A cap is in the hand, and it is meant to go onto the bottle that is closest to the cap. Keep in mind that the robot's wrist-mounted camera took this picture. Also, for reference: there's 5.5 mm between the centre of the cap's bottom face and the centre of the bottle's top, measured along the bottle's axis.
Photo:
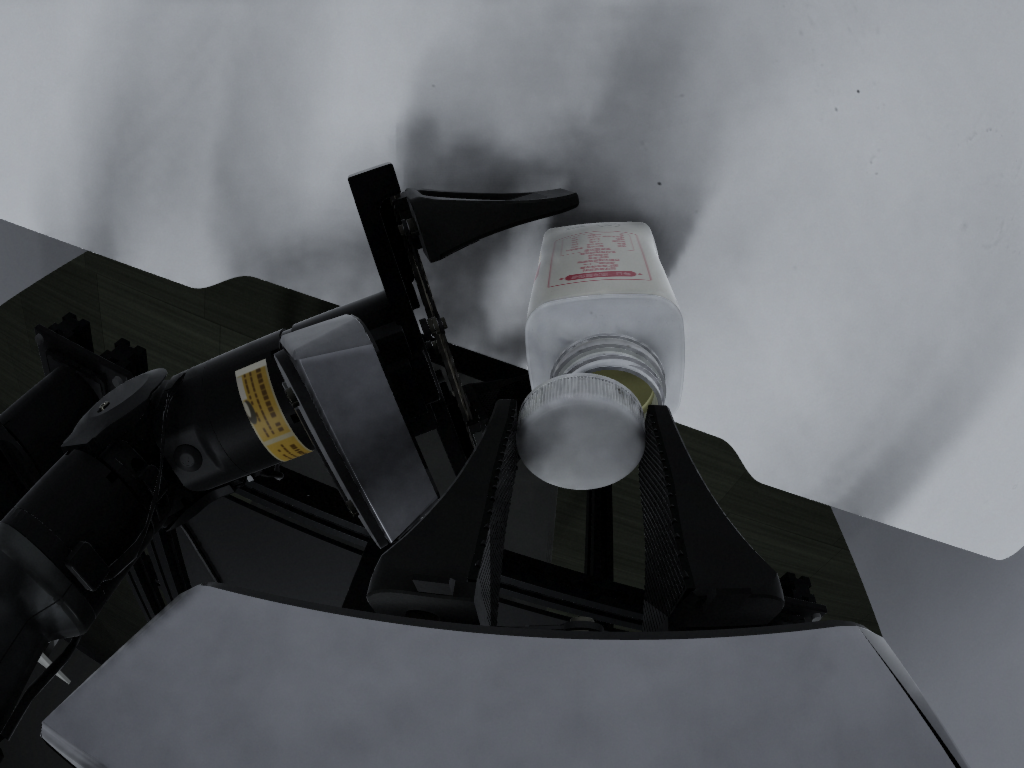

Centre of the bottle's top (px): (609, 413)
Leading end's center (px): (581, 423)
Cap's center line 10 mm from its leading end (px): (581, 445)
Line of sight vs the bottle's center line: 37°
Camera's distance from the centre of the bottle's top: 16.8 cm
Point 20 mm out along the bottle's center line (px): (610, 453)
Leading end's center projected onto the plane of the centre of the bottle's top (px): (581, 413)

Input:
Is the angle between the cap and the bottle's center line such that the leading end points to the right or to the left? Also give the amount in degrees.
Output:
Left, 1°

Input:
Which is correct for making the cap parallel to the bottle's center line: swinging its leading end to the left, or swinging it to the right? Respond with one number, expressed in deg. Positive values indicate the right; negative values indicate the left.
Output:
1

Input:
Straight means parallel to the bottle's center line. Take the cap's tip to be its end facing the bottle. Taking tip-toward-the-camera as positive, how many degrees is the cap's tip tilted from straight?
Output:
3 degrees

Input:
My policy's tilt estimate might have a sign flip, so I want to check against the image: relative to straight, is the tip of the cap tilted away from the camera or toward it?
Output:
The tip is tilted toward the camera.
